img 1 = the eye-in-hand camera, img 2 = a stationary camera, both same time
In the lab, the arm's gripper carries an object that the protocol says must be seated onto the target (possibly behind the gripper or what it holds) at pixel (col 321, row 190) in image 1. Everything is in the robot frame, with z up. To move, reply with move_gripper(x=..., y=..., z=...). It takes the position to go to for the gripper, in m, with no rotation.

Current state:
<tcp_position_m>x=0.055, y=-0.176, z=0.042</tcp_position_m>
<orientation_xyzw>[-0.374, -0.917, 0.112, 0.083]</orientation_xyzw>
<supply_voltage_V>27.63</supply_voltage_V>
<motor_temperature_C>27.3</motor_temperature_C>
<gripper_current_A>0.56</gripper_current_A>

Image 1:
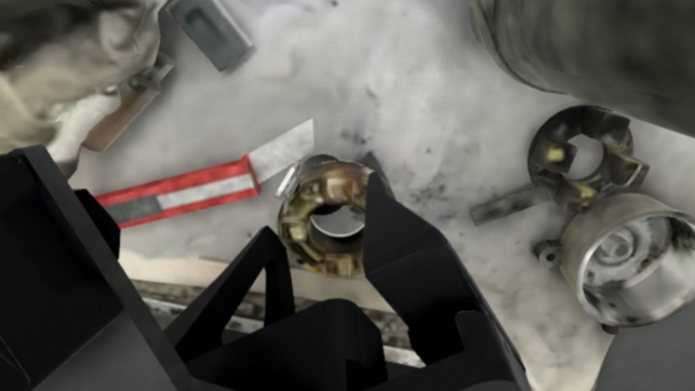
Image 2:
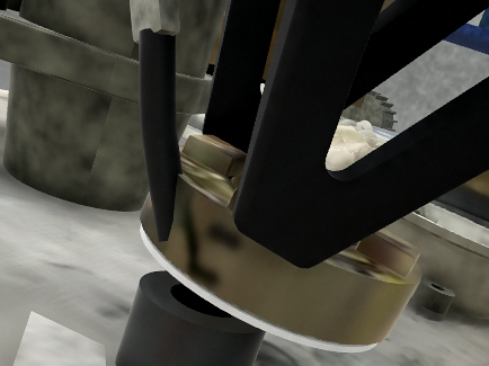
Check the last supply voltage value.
27.63 V
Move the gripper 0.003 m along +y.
move_gripper(x=0.055, y=-0.173, z=0.042)
